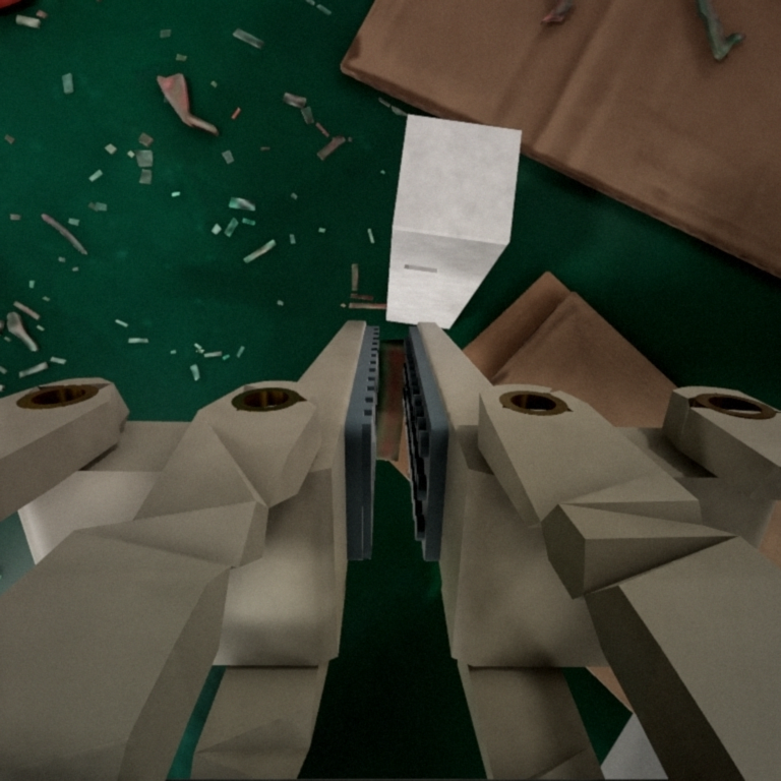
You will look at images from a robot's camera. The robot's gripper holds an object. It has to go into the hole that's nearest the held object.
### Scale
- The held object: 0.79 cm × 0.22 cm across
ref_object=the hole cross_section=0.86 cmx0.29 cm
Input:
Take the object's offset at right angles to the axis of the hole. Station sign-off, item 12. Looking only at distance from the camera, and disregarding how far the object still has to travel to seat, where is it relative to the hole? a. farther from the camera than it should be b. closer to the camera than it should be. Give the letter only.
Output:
b
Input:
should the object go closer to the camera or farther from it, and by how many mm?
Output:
farther from the camera, 3 mm
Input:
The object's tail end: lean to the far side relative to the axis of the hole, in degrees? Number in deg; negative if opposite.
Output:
0
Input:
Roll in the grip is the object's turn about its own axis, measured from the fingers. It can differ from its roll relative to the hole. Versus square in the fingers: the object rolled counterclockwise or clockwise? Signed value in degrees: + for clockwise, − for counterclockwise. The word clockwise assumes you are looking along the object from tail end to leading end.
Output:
-3
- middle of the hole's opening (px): [421, 268]
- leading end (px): [397, 337]
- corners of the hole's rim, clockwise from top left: [404, 264], [438, 269], [437, 273], [404, 268]
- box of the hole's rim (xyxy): [404, 264, 438, 273]
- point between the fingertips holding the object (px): [390, 368]
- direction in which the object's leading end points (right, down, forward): [0.11, -0.99, 0.10]
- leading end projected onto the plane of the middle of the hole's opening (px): [407, 262]
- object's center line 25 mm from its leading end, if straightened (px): [383, 440]
